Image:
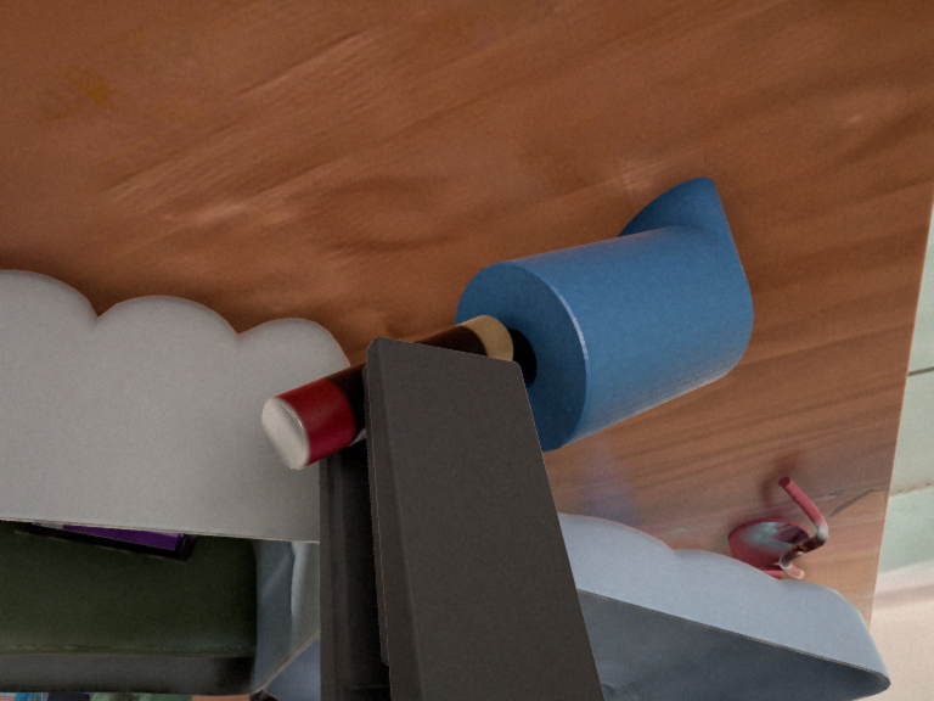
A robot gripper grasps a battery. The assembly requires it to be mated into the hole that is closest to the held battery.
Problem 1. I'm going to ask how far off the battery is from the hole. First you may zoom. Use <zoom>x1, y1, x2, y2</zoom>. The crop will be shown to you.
<zoom>400, 230, 610, 440</zoom>
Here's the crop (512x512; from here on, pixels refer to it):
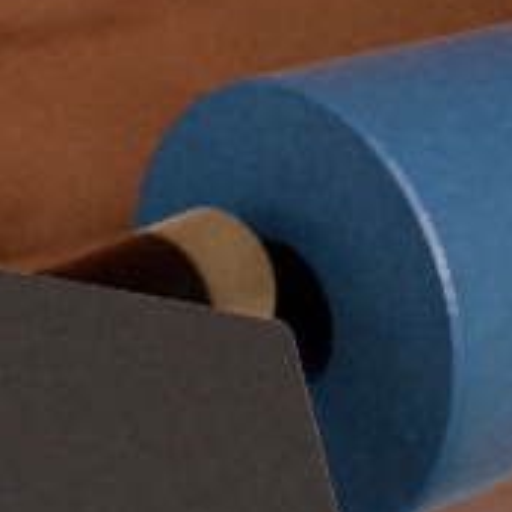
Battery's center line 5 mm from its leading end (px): (189, 291)
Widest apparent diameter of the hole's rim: 156 px
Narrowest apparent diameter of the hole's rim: 100 px

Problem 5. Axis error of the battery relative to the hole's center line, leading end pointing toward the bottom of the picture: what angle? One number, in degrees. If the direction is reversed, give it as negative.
-5.2

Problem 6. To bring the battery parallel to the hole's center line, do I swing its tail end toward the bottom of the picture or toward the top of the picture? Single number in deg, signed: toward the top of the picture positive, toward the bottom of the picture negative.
5.2
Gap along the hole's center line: 3.0 mm
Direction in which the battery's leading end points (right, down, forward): [0.67, -0.29, 0.68]

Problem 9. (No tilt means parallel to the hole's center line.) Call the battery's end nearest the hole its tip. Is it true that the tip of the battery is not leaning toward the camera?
Yes
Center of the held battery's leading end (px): (235, 270)
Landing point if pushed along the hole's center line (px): (267, 261)
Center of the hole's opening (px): (277, 315)
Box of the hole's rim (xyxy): [225, 239, 333, 390]
